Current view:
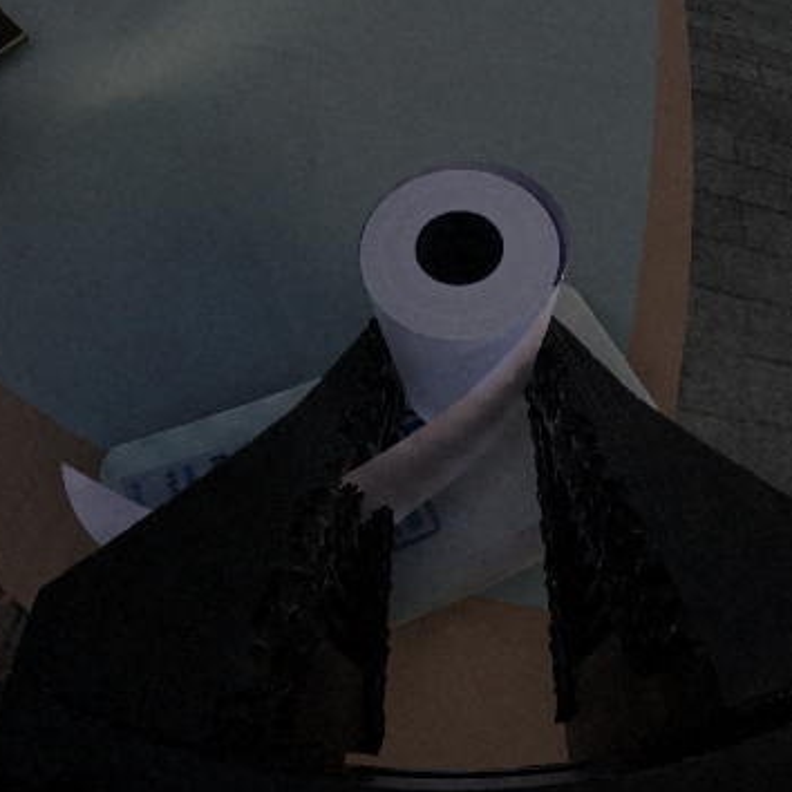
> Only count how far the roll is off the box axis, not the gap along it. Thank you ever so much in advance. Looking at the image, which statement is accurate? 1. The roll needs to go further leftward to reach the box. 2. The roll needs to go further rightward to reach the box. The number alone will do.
1

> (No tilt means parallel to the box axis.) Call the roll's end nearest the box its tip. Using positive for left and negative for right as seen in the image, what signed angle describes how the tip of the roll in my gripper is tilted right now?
-3°

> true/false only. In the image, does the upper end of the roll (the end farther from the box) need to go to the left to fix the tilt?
false

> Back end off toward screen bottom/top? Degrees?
Toward screen bottom, 3°

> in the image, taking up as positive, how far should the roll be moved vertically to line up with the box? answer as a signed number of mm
-3.1 mm
